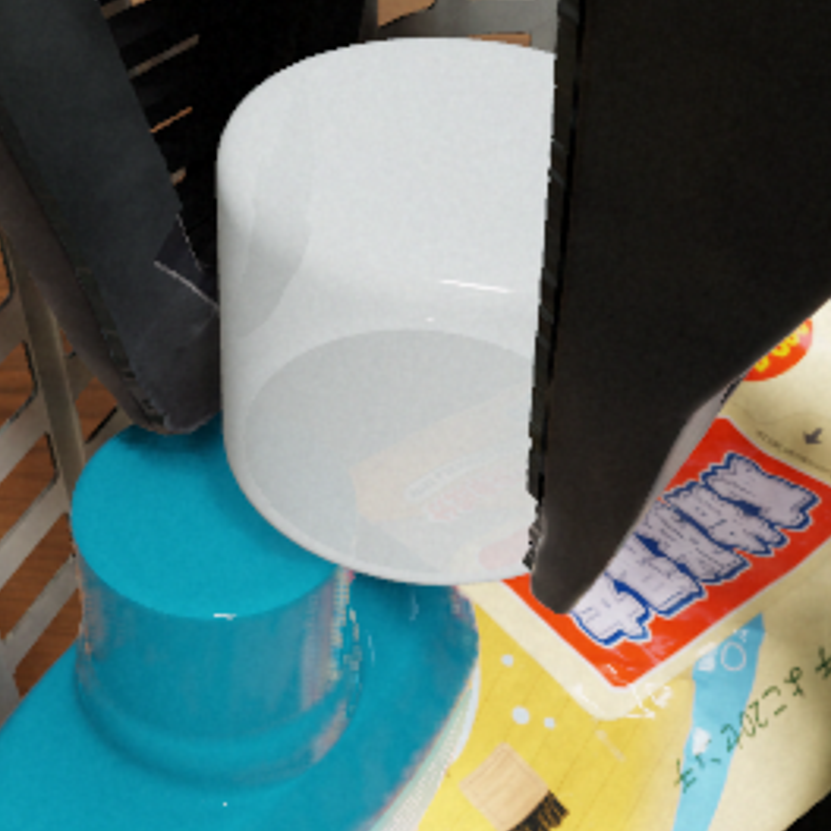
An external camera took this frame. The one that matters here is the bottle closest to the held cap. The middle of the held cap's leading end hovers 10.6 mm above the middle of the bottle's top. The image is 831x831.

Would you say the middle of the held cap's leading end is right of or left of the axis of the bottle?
Right
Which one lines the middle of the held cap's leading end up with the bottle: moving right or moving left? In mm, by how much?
Left, 18 mm
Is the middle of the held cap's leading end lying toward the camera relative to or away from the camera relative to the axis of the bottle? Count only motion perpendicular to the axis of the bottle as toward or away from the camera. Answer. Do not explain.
Toward
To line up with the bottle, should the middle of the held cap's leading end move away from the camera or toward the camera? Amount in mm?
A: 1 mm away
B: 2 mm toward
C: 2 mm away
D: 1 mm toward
C
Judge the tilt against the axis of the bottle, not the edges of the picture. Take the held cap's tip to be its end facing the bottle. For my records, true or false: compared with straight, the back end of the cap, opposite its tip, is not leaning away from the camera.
False
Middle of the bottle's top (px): (214, 496)
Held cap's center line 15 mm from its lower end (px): (445, 287)
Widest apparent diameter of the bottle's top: 290 px
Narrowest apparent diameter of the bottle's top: 216 px
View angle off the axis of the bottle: 42°
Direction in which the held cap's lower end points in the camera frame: [-0.03, 0.70, 0.71]
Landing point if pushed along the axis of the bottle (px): (411, 523)
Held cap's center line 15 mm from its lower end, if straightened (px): (446, 296)
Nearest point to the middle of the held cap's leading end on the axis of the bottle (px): (212, 411)
